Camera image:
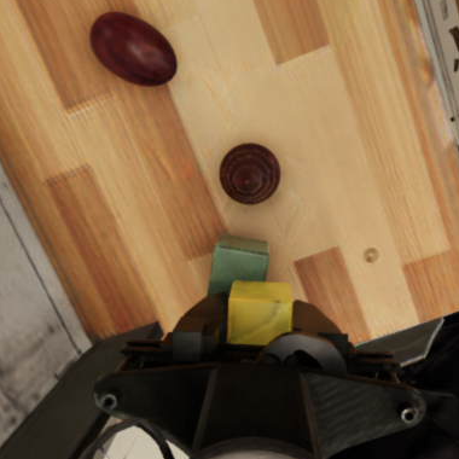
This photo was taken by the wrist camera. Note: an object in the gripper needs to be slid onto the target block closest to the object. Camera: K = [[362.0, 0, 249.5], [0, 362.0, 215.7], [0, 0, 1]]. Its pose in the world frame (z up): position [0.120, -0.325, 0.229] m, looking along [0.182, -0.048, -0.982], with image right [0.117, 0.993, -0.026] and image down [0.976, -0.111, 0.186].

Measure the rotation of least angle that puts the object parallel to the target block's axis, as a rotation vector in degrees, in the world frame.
[0, 4, 0]
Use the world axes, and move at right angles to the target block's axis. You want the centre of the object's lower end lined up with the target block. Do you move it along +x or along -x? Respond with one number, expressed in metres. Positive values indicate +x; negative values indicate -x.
-0.0015
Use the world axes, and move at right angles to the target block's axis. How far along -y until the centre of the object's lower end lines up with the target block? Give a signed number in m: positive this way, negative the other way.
0.0144
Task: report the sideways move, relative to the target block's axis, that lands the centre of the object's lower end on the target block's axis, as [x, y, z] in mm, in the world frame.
[-1.5, -14.4, 0.0]
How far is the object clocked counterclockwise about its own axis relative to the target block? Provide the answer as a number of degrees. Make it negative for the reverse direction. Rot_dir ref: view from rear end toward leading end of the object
7
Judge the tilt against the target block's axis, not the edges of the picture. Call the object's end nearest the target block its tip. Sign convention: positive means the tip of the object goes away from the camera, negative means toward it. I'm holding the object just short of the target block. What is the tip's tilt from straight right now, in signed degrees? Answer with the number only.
4
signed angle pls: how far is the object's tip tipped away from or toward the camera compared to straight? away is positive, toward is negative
+4°
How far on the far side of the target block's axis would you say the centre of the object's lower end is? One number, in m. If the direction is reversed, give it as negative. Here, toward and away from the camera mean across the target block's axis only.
-0.0013
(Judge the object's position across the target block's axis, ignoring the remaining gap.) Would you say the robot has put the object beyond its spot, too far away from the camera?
No
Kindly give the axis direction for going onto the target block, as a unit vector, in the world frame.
[0.00, 0.00, -1.00]
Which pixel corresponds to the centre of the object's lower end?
(260, 308)
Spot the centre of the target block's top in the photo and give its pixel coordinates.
(233, 304)
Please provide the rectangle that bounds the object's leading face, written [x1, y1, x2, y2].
[231, 280, 290, 337]
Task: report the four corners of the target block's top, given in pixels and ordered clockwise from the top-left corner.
(214, 244), (270, 254), (251, 361), (198, 352)
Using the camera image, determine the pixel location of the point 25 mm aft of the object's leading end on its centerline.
(260, 328)
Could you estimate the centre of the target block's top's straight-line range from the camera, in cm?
19.8 cm
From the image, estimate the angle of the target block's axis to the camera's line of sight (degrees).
25°
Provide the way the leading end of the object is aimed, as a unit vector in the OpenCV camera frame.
[0.03, -0.11, 0.99]
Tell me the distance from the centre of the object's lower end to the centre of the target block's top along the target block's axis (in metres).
0.0048 m
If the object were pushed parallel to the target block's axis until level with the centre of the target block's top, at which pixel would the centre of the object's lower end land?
(260, 304)
